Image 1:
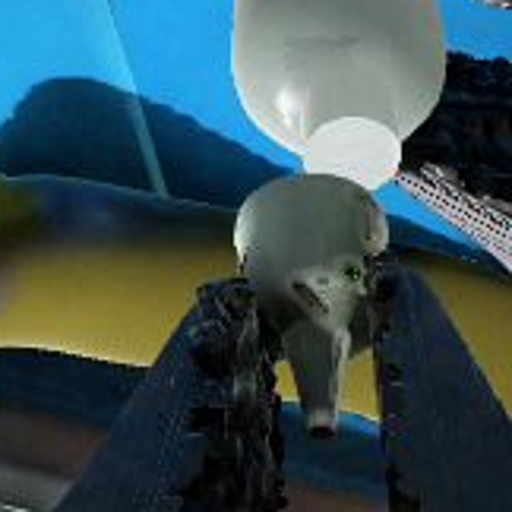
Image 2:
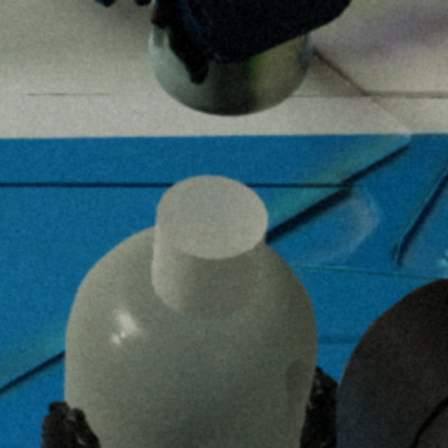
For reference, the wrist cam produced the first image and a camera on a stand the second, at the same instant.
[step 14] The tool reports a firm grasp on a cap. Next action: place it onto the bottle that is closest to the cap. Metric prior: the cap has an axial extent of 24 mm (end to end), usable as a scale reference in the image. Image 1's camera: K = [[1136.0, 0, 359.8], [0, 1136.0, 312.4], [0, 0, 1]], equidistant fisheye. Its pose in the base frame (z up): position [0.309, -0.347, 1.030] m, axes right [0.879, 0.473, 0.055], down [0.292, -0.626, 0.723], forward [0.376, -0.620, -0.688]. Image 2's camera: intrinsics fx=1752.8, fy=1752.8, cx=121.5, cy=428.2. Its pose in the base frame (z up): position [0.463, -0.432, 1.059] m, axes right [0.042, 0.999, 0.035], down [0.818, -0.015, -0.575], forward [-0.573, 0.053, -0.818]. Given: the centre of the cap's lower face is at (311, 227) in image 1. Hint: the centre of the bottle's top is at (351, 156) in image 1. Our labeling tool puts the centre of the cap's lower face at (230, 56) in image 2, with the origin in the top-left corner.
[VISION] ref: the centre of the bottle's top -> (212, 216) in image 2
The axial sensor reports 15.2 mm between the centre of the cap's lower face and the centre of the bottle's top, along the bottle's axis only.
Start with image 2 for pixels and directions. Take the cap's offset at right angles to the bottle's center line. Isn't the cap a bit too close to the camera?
No

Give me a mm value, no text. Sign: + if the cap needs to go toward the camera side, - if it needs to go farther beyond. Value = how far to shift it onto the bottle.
5.9

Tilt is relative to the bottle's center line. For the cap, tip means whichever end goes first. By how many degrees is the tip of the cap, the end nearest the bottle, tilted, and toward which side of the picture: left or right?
3° to the right

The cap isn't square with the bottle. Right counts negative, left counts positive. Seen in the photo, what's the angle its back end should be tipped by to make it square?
-3°

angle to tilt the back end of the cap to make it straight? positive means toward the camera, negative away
-3°

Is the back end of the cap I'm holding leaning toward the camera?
Yes.
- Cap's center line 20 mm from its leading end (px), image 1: (318, 395)
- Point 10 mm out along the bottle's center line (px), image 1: (356, 217)
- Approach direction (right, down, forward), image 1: [-0.05, -0.72, 0.69]
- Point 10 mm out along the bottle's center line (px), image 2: (220, 143)
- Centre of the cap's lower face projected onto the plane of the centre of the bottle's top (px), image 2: (217, 172)
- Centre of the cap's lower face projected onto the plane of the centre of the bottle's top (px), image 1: (308, 132)
